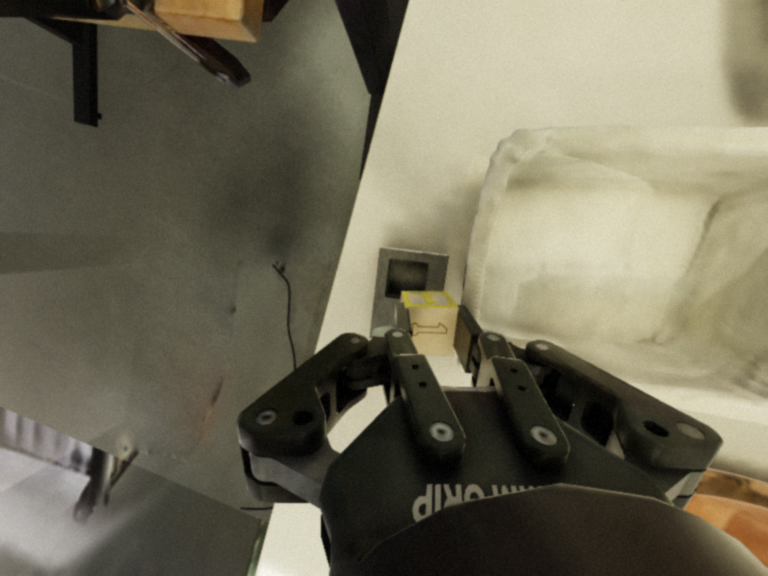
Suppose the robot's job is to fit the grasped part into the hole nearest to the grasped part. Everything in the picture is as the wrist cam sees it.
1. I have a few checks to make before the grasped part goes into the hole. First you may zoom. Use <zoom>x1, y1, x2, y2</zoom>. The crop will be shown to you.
<zoom>370, 220, 520, 370</zoom>
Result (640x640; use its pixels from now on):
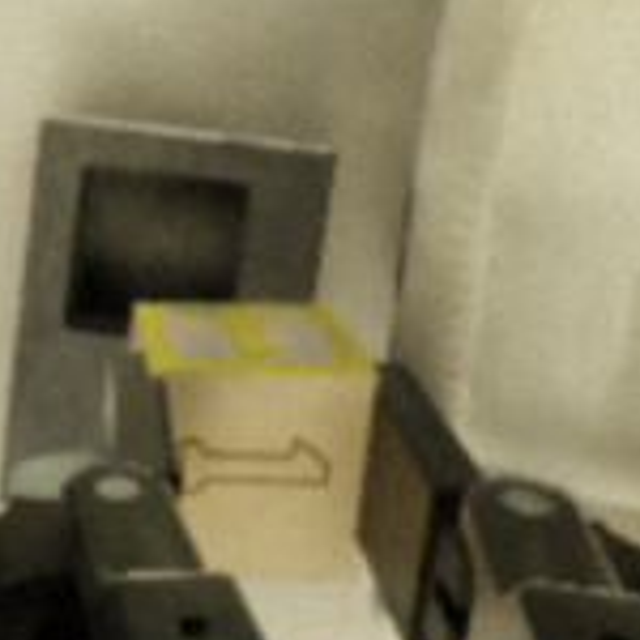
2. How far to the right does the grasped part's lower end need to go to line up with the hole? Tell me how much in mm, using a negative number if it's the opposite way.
-14.3
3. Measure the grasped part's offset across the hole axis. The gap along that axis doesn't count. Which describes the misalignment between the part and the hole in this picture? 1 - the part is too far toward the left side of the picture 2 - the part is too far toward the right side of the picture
2
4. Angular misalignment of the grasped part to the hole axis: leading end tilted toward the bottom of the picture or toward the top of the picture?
Up
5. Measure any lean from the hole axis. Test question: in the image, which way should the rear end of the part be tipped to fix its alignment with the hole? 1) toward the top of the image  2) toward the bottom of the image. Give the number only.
1
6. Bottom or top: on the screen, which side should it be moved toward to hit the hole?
top
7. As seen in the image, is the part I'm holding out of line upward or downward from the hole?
downward
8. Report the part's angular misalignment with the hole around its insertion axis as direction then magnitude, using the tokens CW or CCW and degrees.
CCW 5
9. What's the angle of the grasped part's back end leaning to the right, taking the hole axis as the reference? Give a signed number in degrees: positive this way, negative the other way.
9
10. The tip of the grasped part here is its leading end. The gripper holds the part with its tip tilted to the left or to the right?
The tip is tilted to the left.
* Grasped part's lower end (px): (225, 395)
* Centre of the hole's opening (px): (154, 258)
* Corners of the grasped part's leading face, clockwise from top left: (131, 299), (330, 303), (314, 486), (124, 482)
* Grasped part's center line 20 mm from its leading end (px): (243, 448)
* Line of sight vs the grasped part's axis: 23 deg
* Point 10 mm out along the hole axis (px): (149, 265)
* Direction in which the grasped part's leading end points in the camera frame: [0.00, -0.29, 0.96]
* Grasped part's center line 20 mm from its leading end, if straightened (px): (221, 428)
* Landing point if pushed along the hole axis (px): (230, 348)
